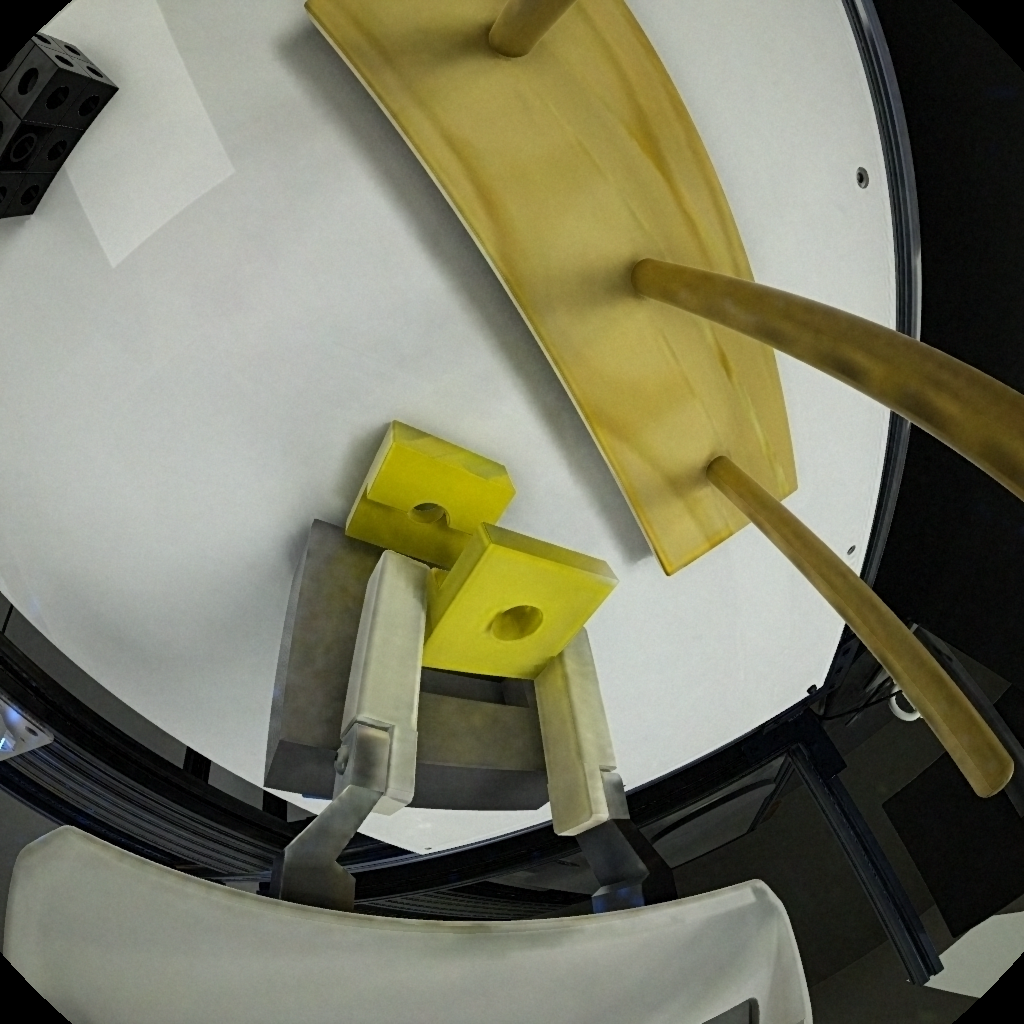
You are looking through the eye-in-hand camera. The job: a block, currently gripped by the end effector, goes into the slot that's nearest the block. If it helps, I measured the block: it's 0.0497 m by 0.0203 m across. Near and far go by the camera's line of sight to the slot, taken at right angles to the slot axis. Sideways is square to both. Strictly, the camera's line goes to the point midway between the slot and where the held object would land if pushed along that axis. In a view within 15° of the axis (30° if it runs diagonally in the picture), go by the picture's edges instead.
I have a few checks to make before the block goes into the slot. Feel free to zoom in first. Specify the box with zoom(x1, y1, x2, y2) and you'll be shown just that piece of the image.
zoom(360, 500, 610, 750)
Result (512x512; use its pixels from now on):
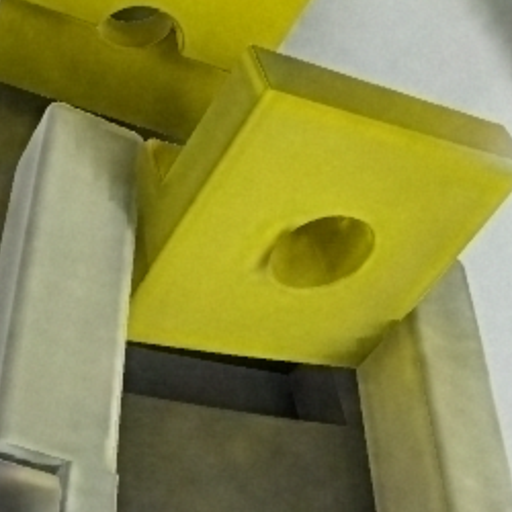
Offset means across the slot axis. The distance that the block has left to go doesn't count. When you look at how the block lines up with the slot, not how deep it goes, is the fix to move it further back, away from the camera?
No
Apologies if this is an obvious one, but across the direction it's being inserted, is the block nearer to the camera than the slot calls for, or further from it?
further
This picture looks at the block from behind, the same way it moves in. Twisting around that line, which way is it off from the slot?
Counterclockwise.
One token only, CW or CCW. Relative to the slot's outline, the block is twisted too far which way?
CCW
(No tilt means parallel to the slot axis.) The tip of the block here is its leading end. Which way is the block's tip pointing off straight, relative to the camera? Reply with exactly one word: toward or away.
toward
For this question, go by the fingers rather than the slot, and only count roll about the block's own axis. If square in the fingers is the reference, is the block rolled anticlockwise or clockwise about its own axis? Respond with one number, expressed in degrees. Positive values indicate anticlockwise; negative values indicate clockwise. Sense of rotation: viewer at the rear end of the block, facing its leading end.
11
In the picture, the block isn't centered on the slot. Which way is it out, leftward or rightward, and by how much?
Leftward, 3.5 mm
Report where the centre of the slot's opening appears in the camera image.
(214, 359)
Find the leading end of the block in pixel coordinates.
(227, 310)
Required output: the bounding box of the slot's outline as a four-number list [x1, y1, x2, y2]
[75, 283, 347, 426]
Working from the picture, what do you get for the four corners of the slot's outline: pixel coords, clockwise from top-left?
(75, 283), (321, 336), (347, 426), (82, 384)
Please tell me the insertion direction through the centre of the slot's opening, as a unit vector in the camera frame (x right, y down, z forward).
[-0.51, 0.77, 0.39]
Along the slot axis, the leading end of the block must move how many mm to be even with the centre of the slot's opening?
8.7 mm
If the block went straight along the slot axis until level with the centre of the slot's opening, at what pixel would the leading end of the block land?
(204, 340)
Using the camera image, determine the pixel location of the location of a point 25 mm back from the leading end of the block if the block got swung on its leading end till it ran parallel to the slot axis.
(300, 213)
